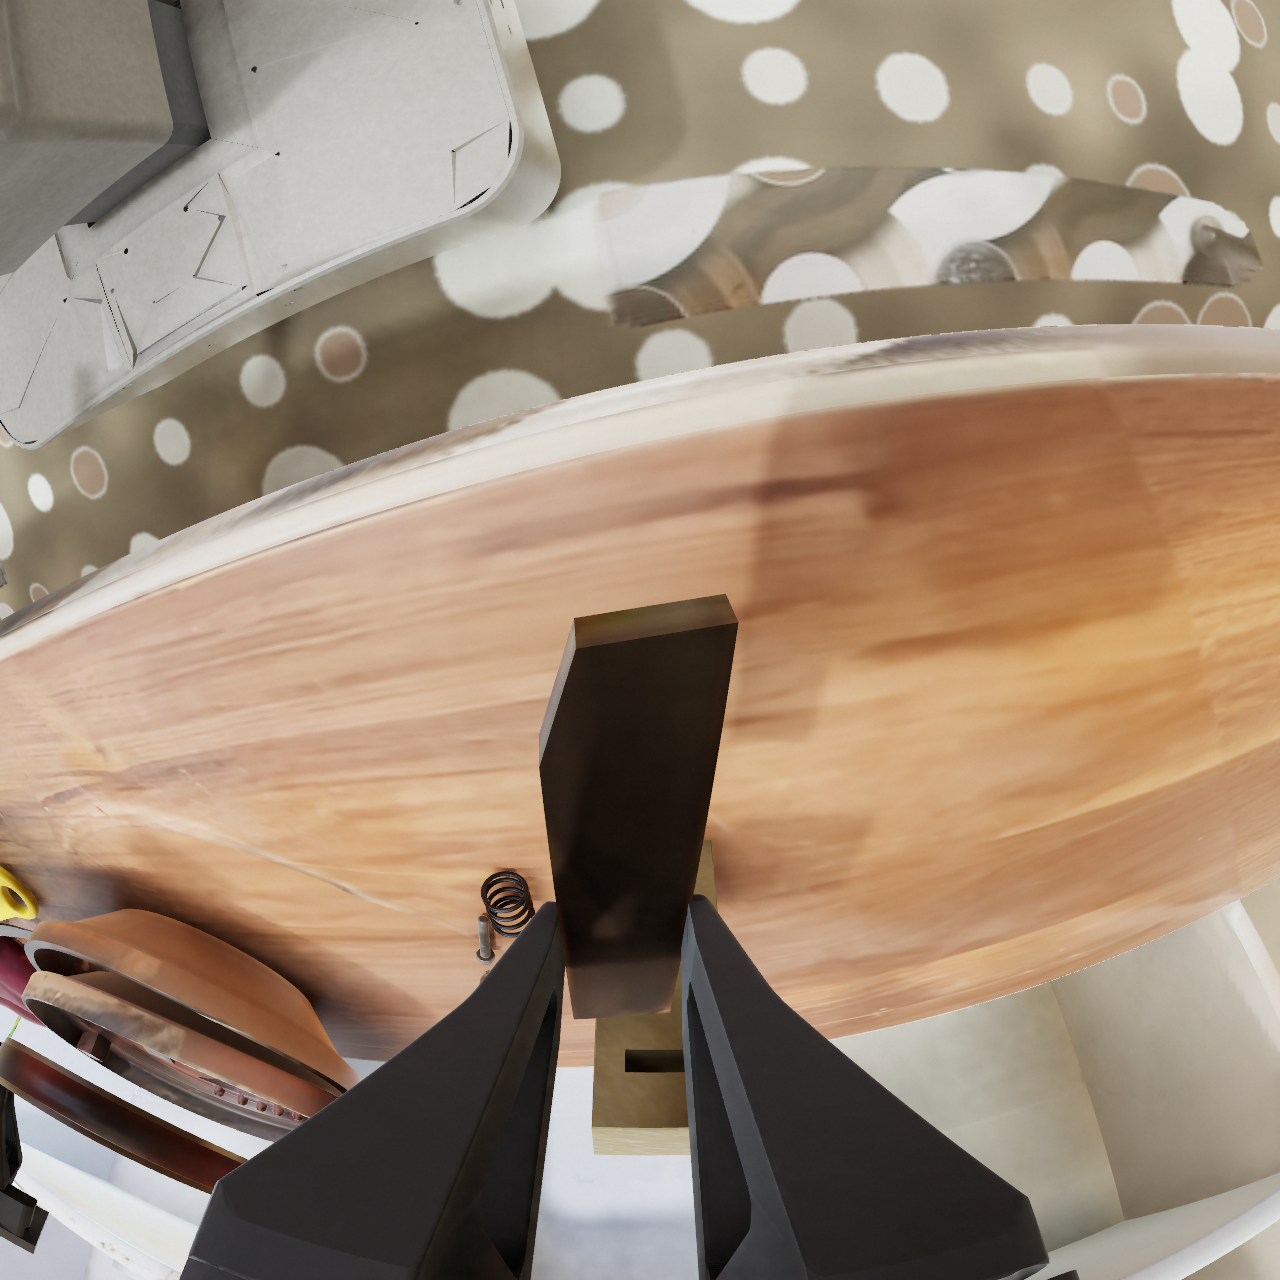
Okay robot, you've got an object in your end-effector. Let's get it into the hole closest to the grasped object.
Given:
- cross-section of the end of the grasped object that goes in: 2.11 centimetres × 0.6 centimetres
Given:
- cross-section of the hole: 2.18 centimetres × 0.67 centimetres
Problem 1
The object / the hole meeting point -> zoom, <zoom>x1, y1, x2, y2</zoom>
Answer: <zoom>450, 760, 840, 1150</zoom>
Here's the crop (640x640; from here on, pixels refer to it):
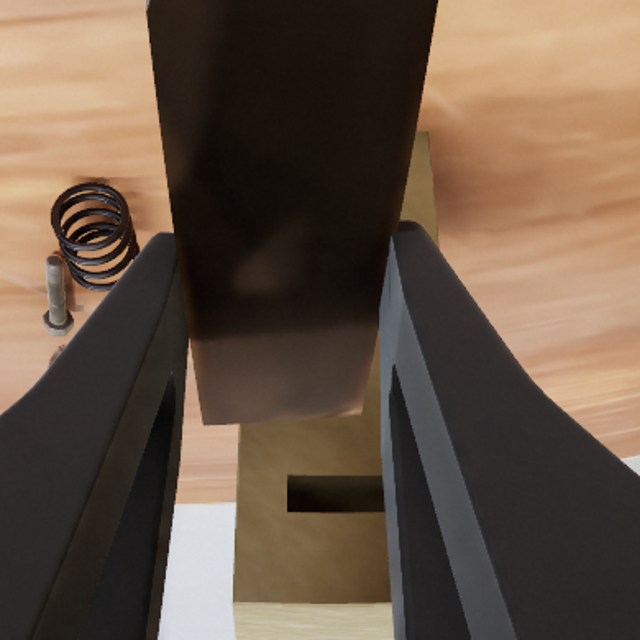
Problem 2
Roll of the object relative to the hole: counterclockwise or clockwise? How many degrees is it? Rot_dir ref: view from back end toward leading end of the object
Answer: Counterclockwise, 7 degrees
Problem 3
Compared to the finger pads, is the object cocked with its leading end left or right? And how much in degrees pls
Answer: 0 degrees
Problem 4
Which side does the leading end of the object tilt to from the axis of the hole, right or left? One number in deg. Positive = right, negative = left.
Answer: 1
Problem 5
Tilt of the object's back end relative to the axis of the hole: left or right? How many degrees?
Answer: Left, 1 degree
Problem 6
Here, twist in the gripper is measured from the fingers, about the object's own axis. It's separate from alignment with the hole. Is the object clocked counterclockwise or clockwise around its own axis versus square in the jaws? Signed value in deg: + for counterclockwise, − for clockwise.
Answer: 7
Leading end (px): (280, 402)
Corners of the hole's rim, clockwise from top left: (287, 474), (423, 474), (425, 511), (286, 512)
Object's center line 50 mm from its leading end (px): (287, 196)
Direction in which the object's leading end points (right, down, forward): [-0.04, 0.83, 0.56]
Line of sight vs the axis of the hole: 18 degrees
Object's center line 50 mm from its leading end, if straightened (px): (291, 201)
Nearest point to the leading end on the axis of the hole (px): (377, 417)
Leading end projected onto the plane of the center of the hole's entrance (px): (275, 481)
